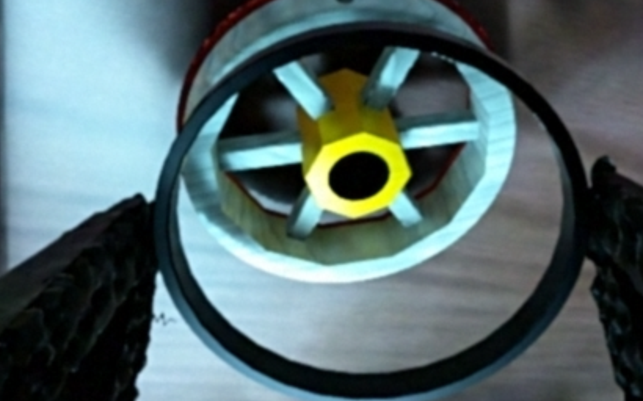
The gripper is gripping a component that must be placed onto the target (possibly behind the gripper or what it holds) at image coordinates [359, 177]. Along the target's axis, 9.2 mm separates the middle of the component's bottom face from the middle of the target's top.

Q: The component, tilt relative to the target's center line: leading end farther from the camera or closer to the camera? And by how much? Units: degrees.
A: Farther, 11.3 degrees
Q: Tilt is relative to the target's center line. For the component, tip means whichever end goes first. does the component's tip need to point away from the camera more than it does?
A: no
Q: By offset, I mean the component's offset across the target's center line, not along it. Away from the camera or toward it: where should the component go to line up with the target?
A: Toward it
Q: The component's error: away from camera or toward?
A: Away from the camera.
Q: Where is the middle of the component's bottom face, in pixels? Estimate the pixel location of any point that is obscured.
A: (370,220)
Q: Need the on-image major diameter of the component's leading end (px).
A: 415 px
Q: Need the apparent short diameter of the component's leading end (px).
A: 359 px
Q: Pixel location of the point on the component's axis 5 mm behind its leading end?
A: (372,237)
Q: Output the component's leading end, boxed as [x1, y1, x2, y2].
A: [162, 20, 576, 381]
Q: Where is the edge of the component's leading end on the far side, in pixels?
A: (407,378)
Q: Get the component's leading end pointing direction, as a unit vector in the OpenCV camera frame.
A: [-0.02, -0.30, 0.95]
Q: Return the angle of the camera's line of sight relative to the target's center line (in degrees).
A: 40.2 degrees
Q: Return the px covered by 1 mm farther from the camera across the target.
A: 4.2
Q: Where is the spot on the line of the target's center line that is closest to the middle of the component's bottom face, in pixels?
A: (367,211)
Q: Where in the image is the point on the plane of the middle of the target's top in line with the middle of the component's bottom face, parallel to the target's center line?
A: (362,186)
